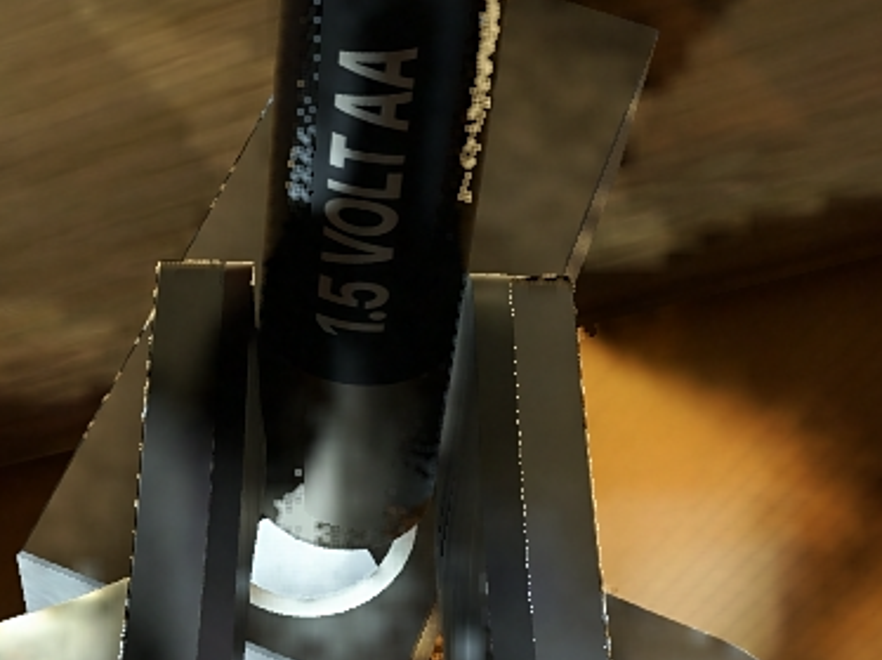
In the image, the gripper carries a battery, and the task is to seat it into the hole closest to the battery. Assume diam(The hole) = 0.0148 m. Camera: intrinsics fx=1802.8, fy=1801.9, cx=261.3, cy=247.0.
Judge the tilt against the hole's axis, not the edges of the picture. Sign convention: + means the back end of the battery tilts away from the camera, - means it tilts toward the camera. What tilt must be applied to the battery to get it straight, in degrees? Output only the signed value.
-15
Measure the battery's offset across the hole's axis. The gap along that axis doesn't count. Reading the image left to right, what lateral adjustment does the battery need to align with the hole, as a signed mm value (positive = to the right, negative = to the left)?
-2.6 mm
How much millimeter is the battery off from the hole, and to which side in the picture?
2.6 mm to the right
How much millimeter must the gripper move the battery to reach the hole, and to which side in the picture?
2.6 mm to the left
